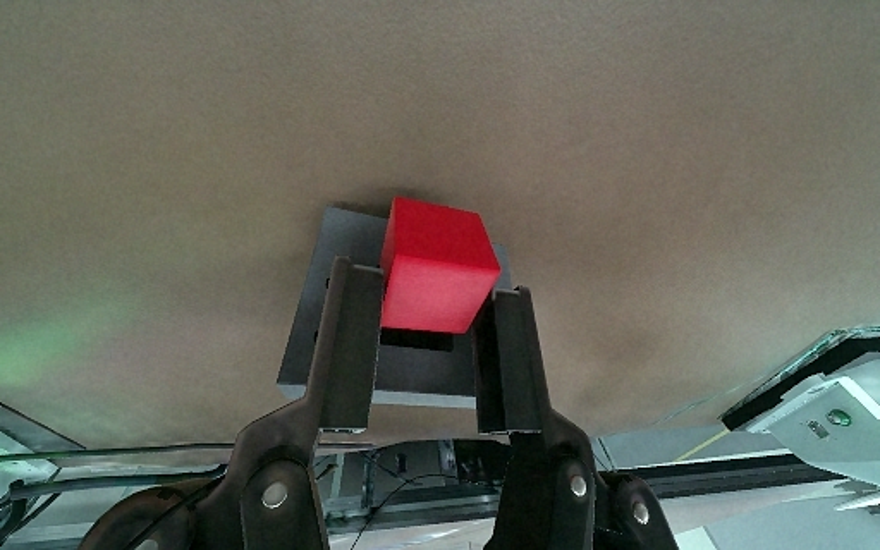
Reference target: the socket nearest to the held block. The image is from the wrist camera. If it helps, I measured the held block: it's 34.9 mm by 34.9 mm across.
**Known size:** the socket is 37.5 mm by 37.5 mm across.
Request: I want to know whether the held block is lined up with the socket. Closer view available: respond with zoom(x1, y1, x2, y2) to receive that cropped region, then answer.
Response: zoom(300, 200, 520, 420)
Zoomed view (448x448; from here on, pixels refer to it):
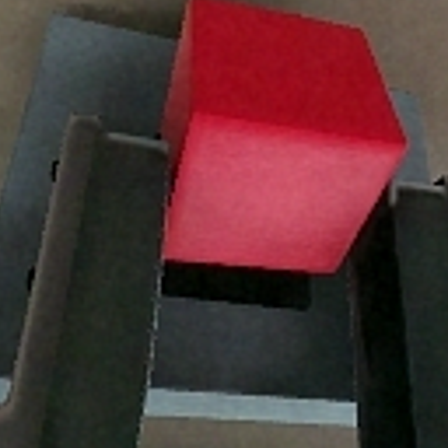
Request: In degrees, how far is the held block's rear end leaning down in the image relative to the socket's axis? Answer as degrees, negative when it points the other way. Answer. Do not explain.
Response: -17.0
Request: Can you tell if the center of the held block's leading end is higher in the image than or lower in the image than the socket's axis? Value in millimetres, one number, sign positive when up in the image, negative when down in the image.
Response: -0.4
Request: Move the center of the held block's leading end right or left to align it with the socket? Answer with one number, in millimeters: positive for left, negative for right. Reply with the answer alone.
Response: -0.1
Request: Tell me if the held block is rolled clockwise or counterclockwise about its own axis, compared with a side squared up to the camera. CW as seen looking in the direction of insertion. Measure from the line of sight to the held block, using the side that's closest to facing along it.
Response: counterclockwise
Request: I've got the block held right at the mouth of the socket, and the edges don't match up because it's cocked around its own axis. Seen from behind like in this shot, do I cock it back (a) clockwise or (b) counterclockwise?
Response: a
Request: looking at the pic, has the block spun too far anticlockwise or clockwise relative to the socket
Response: anticlockwise
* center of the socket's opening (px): (229, 218)
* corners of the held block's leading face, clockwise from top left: (159, 131), (309, 153), (336, 276), (153, 262)
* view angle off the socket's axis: 27.5°
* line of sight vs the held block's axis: 45.0°
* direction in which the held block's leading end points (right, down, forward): [-0.29, 0.72, 0.64]
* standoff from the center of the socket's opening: 10.7 mm
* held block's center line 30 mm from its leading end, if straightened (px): (290, 123)
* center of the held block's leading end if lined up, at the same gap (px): (242, 197)
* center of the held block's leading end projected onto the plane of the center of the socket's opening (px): (229, 220)
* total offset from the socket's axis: 0.5 mm
